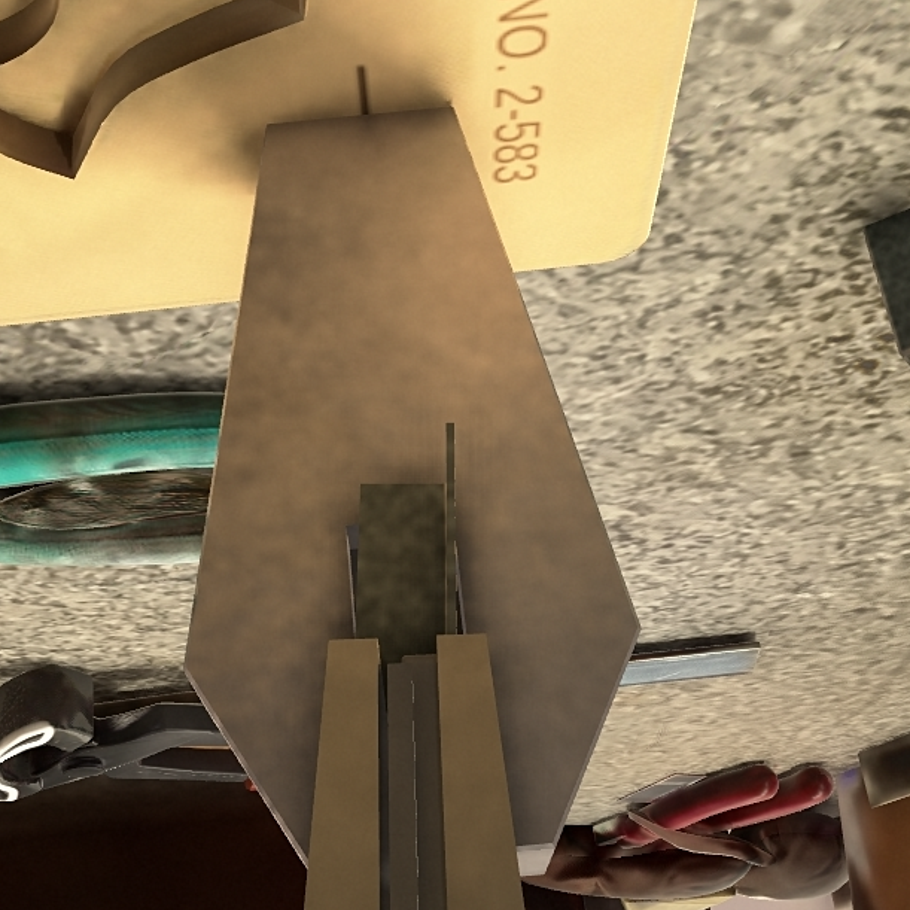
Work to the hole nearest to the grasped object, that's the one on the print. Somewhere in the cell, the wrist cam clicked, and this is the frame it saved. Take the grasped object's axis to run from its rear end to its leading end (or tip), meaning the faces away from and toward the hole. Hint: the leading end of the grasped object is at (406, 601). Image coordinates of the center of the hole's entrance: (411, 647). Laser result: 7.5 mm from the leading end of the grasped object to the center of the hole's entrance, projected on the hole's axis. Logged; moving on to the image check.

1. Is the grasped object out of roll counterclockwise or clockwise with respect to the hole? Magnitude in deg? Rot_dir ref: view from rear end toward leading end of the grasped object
6° clockwise
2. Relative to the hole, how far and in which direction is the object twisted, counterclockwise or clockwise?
It's twisted 6° clockwise.
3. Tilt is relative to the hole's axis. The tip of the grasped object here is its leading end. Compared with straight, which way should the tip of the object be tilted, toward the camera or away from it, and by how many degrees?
Away from the camera, 8°
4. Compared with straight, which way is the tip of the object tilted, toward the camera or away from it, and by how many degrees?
Toward the camera, 8°
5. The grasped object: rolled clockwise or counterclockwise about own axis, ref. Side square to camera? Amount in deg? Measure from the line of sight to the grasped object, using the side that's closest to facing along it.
5° clockwise
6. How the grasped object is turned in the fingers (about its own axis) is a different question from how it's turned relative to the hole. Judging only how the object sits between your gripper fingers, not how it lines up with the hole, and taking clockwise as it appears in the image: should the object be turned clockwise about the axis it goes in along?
No
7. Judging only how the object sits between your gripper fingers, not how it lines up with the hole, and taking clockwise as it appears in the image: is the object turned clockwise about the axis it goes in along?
Yes
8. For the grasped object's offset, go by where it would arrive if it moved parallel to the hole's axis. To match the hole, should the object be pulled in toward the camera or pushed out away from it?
Pulled in
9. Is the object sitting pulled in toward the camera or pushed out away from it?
Pushed out away from the camera, 2.2 mm.
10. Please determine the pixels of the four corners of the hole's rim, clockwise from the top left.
(345, 525), (452, 515), (483, 780), (366, 791)
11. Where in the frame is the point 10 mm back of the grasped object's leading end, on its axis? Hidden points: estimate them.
(402, 551)
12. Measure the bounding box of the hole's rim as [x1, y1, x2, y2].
[345, 515, 483, 791]
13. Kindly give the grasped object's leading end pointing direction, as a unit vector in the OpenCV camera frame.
[0.07, 0.60, 0.80]
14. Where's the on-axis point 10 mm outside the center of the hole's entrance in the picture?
(409, 616)
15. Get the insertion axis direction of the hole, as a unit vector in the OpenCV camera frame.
[0.06, 0.48, 0.87]
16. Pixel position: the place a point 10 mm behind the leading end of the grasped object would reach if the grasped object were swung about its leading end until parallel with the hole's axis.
(403, 566)
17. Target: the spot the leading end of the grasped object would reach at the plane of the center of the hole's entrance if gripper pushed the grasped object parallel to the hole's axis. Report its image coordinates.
(408, 625)
